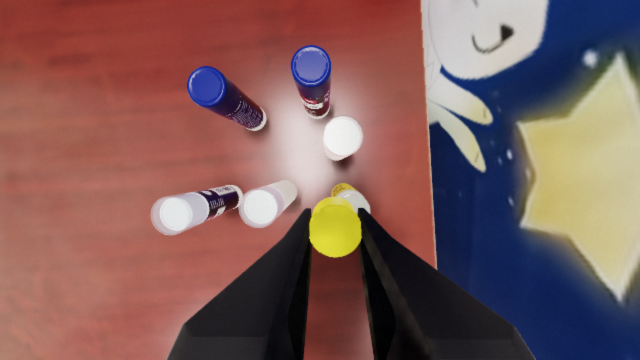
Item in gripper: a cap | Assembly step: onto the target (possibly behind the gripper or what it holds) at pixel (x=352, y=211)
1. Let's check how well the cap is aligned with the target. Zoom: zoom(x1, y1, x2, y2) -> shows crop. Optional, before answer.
zoom(280, 170, 390, 280)
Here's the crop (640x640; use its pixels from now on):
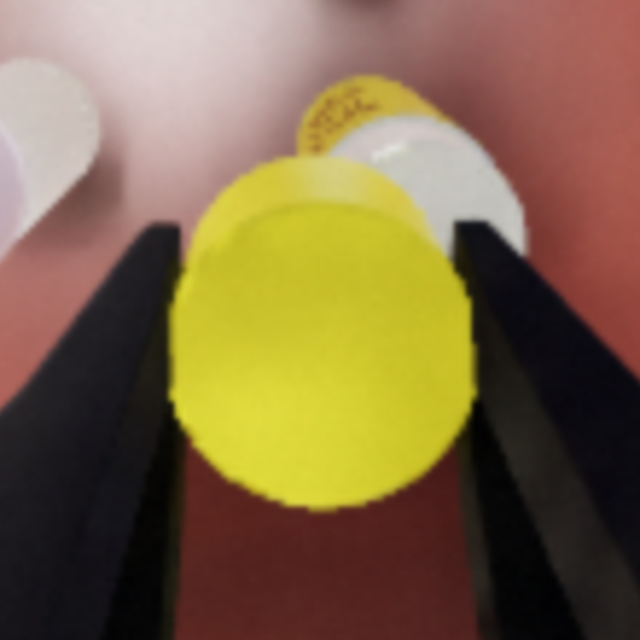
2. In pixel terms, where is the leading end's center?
(314, 281)
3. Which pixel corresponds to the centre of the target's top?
(424, 242)
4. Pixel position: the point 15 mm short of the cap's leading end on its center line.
(318, 323)
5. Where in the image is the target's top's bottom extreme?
(423, 342)
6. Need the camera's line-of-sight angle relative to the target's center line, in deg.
13
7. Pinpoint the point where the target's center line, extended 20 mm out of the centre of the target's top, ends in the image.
(448, 282)
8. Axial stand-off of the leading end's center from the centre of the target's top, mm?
Unclear when looking along the axis: about 14 to 30 mm. A look from the side would settle it.
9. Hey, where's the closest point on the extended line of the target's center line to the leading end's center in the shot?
(445, 277)
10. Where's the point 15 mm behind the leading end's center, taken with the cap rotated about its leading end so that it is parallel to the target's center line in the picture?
(319, 320)
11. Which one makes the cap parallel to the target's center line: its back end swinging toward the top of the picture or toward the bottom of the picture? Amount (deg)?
1 degree up
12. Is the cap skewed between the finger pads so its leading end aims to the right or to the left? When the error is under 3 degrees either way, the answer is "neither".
neither
